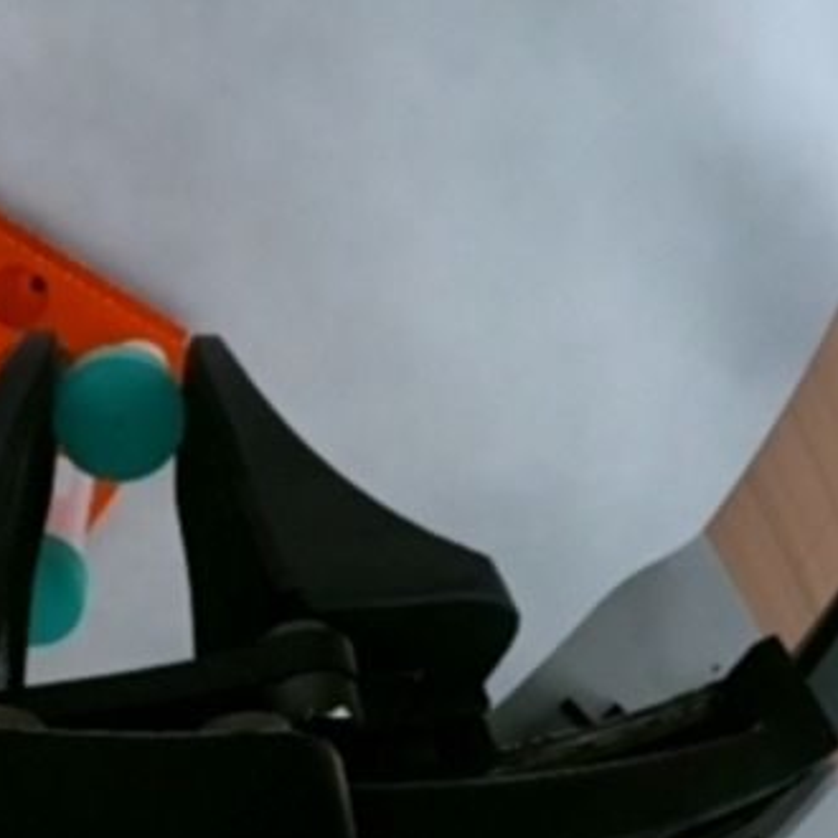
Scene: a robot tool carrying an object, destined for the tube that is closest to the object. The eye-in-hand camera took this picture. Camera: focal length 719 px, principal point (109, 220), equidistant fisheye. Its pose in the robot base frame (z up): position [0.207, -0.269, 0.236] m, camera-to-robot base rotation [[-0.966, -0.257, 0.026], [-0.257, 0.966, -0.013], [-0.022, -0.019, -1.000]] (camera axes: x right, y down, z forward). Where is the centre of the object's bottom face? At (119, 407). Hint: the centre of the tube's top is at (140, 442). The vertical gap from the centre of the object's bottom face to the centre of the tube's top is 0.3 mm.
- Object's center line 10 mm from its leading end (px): (119, 421)
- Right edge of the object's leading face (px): (182, 405)
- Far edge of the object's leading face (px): (120, 467)
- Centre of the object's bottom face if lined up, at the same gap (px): (140, 443)
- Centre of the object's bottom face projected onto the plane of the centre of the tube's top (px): (119, 406)
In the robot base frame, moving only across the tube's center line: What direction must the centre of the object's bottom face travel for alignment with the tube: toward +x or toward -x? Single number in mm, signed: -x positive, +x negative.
+5.1
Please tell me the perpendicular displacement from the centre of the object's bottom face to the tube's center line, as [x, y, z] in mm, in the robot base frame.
[-5.1, 5.2, 0.0]
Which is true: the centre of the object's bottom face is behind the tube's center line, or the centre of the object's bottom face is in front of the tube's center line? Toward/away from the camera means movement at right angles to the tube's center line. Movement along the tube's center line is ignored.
In front
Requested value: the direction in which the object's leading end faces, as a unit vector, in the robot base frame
[0.00, 0.02, -1.00]
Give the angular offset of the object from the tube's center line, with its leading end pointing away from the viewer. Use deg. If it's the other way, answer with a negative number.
+1.3
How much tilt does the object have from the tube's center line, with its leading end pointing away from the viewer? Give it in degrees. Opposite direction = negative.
+1.3
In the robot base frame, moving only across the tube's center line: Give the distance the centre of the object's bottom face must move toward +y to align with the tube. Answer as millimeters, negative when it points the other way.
+5.2
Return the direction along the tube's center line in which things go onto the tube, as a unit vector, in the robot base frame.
[0.00, 0.00, -1.00]
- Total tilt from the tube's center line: 1.4°
